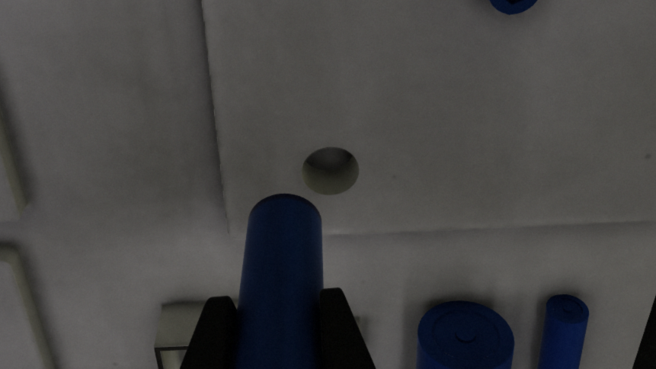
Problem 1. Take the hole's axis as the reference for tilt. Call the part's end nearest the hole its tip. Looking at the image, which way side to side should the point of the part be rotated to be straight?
Left
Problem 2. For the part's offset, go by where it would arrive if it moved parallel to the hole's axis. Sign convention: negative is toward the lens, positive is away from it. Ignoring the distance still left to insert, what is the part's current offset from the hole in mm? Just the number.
-21
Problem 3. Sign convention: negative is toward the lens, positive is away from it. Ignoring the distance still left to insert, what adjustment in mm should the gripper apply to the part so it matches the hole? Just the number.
21
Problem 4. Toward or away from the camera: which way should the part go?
Away from the camera
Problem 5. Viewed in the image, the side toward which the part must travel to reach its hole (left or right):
Right
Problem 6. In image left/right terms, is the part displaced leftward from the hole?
Yes
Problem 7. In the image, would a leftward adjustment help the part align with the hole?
No
